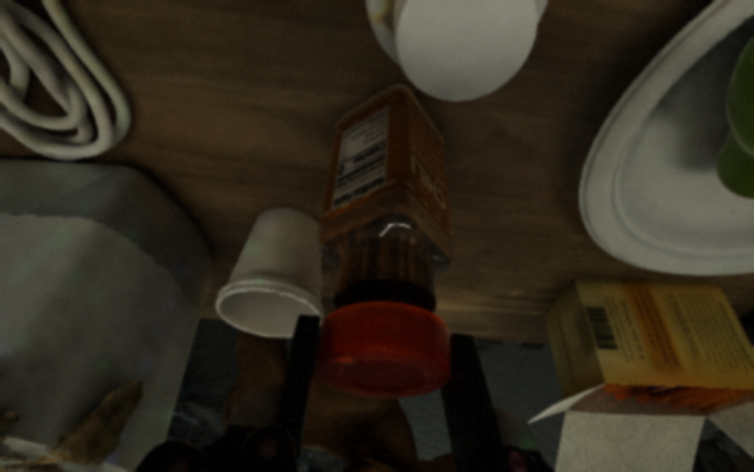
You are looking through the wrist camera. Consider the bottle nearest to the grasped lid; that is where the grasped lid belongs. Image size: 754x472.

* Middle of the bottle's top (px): x=384, y=304
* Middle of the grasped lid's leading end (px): x=384, y=333
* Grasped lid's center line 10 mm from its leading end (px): x=383, y=361
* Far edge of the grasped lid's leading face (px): x=383, y=358
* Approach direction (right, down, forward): [0.04, -0.78, 0.63]
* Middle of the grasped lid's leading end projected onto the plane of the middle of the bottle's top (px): x=385, y=306
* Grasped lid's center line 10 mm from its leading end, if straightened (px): x=383, y=361
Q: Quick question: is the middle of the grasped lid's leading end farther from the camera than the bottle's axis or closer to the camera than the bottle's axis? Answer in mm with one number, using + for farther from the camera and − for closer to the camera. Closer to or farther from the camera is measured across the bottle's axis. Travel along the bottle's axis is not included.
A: 1.7
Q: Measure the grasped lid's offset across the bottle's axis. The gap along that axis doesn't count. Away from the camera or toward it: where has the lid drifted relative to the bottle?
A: Away from it
